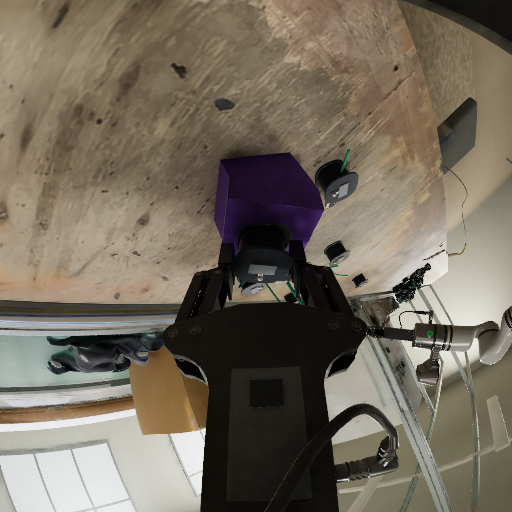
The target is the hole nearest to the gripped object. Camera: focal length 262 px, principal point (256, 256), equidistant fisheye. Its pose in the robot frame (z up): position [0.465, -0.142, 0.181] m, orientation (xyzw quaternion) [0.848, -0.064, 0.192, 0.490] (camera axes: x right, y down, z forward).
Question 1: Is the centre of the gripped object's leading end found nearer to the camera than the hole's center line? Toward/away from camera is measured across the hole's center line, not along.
yes
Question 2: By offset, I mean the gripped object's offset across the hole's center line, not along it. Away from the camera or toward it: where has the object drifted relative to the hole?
Toward it
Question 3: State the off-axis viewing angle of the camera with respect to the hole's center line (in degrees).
51
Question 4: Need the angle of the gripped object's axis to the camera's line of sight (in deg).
48
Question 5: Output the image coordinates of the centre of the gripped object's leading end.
(261, 241)
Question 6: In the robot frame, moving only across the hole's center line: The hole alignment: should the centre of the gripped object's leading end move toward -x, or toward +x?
+x
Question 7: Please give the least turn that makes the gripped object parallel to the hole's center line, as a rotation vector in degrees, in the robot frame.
[3, 1, 1]
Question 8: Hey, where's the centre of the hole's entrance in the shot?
(265, 240)
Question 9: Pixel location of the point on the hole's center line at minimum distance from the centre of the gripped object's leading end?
(266, 242)
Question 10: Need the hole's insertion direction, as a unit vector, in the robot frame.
[0.37, -0.08, -0.92]
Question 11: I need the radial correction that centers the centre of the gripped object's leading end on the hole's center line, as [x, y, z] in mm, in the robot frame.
[3.1, -1.6, 1.4]
